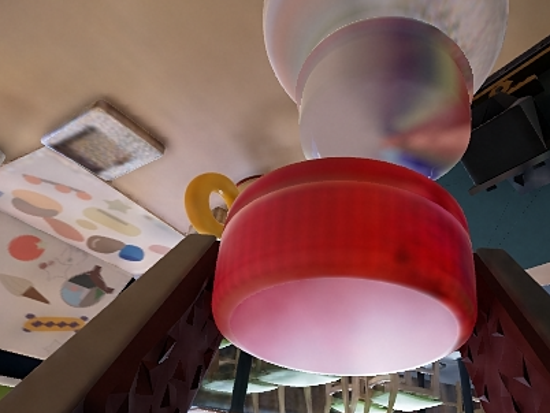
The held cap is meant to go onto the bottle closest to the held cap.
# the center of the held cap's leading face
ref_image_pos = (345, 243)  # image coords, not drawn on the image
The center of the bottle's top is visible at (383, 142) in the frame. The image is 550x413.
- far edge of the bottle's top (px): (380, 194)
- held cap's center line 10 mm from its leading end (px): (344, 293)
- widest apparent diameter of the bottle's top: 172 px
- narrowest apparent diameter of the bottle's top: 122 px
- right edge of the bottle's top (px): (470, 143)
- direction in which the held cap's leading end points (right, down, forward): [0.04, -0.79, 0.62]
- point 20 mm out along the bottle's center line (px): (384, 222)
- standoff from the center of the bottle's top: 25.9 mm
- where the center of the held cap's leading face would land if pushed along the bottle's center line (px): (350, 135)
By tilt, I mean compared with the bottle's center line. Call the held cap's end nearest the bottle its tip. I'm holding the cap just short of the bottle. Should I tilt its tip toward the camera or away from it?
Toward the camera.
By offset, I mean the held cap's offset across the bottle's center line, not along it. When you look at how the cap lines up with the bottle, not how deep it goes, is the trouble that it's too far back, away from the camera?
No
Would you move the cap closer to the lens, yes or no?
No
